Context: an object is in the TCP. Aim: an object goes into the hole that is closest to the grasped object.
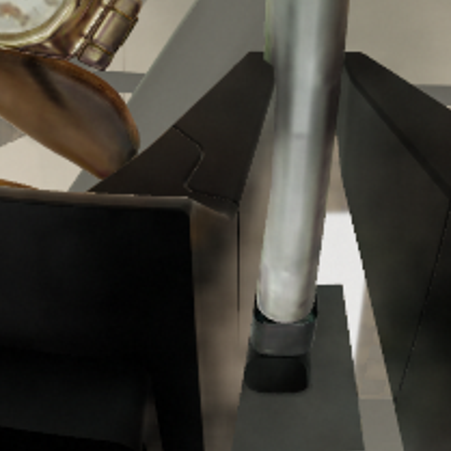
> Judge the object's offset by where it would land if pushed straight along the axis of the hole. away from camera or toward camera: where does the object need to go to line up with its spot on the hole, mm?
away from camera, 2.2 mm
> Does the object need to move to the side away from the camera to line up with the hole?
Yes
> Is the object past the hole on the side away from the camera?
No
